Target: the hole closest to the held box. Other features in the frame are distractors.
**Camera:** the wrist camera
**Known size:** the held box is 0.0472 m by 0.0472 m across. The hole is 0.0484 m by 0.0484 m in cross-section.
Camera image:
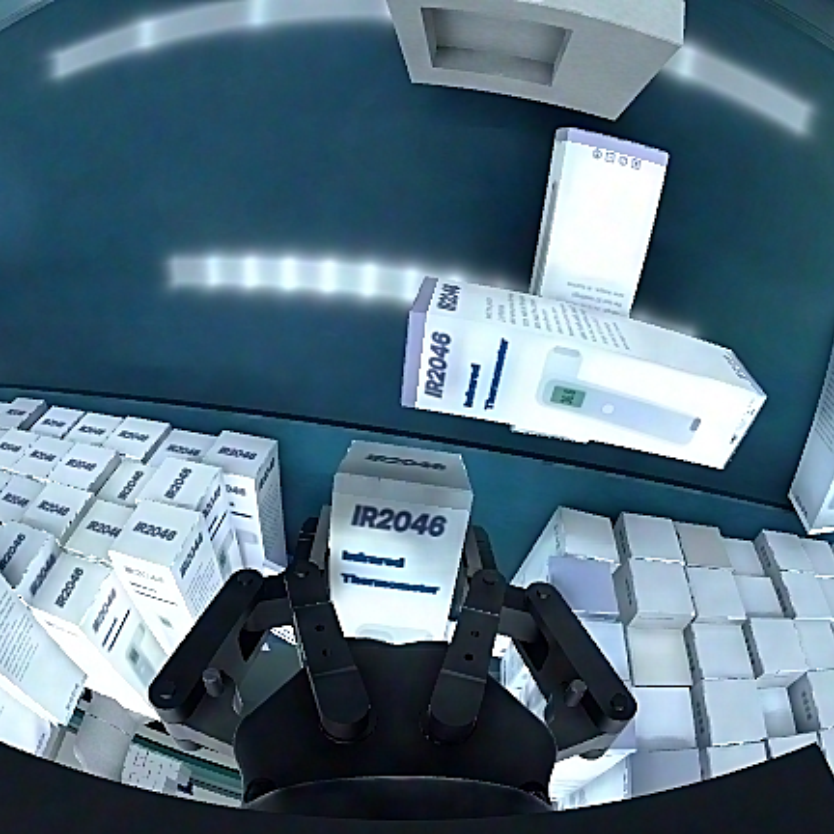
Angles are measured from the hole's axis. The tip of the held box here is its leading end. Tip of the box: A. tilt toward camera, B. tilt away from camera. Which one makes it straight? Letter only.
A
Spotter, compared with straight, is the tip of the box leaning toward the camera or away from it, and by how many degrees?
Away from the camera, 4°
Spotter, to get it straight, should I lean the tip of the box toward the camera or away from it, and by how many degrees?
Toward the camera, 4°
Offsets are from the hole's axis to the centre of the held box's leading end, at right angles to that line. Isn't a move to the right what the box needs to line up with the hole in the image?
Yes
